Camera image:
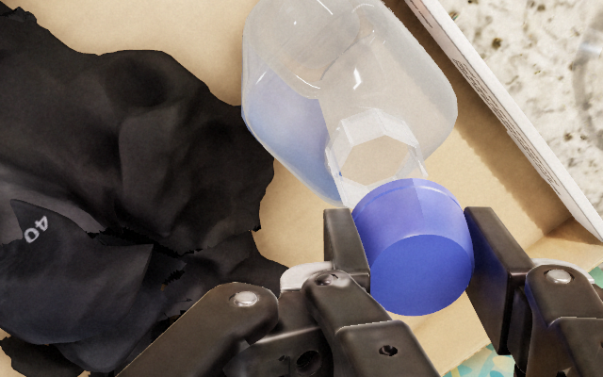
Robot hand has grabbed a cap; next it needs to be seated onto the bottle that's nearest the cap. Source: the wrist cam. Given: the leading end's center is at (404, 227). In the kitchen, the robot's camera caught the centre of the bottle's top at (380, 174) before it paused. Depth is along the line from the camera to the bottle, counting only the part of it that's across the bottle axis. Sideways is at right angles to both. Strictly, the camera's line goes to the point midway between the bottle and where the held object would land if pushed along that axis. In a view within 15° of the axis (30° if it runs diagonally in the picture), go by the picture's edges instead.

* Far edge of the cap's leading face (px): (423, 269)
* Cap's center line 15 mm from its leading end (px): (415, 260)
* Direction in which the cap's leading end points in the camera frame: [-0.04, -0.51, 0.86]
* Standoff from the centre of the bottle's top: 5.4 mm
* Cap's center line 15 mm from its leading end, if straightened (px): (417, 256)
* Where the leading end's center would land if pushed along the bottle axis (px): (399, 217)
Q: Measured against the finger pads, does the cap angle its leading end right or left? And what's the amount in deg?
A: 0.7° left
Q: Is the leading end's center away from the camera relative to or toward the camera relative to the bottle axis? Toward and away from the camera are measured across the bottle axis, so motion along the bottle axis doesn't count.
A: Away
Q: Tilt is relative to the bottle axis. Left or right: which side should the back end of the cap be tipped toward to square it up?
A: Right
